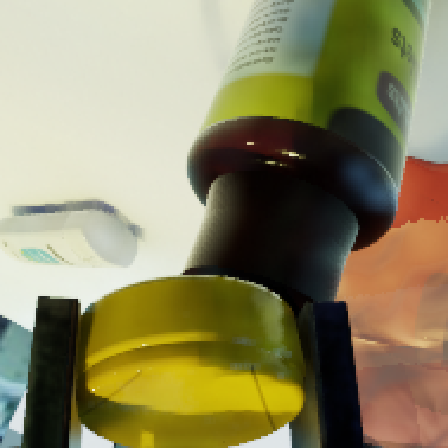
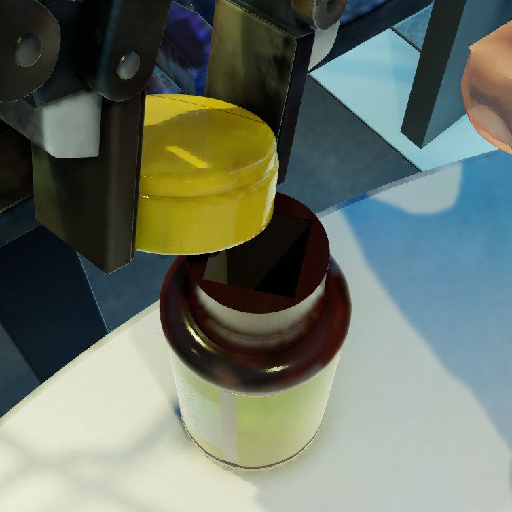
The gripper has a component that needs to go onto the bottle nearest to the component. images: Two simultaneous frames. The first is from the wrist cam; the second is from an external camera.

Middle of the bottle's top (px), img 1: (253,302)
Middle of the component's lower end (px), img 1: (186,336)
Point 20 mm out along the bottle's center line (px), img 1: (222,390)
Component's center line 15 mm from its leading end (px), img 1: (189,410)
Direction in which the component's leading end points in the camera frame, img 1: [-0.03, -0.62, 0.79]
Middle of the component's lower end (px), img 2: (178,202)
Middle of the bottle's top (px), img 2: (258,249)
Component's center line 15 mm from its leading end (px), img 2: (177,136)
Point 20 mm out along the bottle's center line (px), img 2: (260,200)
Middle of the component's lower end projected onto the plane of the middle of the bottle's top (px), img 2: (183,240)
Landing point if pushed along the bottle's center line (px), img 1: (213,264)
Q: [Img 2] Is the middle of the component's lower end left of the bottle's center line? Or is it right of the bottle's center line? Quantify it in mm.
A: Left, 17.0 mm
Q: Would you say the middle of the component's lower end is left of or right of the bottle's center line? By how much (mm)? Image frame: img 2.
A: Left, 17.0 mm
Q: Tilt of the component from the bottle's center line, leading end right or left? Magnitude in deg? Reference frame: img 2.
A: Left, 4°
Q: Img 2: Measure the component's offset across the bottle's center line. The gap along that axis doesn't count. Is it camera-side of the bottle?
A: No.
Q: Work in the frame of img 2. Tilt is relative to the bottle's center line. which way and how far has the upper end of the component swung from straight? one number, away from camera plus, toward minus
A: +27°
